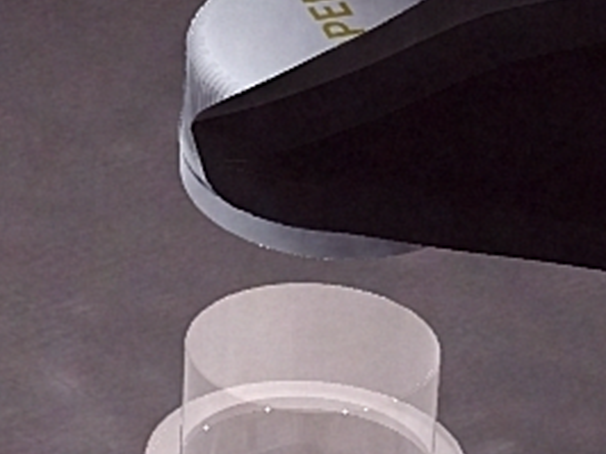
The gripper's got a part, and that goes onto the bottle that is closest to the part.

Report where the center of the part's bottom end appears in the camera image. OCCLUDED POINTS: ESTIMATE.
(336, 174)
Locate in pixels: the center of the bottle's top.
(313, 345)
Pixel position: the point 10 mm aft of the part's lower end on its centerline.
(342, 85)
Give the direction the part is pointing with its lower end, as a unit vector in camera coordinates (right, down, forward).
[-0.04, 0.81, 0.59]
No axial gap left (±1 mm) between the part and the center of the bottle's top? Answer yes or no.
no
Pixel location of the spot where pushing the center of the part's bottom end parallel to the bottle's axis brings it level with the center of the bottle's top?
(328, 309)
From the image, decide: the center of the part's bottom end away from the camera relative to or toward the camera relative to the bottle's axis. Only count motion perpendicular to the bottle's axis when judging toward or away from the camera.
away
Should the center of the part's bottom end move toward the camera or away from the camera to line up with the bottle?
toward
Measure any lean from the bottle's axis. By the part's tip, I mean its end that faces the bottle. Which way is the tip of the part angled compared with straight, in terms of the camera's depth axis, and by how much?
Away from the camera, 3°
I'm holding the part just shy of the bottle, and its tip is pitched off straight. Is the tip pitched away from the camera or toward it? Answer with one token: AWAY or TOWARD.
AWAY
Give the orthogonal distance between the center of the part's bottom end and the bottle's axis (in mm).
7.0
